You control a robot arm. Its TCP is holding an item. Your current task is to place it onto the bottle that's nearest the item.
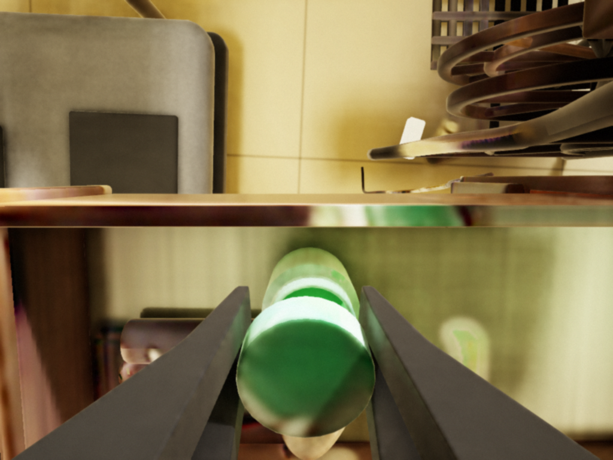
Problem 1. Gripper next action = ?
Tilt the item's rear end 10° toward the camera, pivoting on its leading end. Shift the item 1.8 mm right. Then push it straight on.

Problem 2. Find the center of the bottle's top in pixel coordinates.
(311, 327)

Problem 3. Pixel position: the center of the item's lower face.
(305, 352)

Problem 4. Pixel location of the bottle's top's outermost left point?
(265, 328)

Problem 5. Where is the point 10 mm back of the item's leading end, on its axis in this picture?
(305, 378)

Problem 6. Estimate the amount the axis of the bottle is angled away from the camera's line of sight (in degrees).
19

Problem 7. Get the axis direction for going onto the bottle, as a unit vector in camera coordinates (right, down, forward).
[0.00, -0.12, 0.99]

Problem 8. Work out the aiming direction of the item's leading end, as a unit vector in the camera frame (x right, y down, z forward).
[-0.01, -0.28, 0.96]

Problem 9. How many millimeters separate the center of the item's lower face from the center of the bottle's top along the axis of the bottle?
17.6 mm

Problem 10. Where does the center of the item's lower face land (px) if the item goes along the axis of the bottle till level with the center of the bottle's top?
(305, 327)

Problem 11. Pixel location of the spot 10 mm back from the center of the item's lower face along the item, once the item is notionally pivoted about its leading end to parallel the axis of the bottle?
(305, 371)
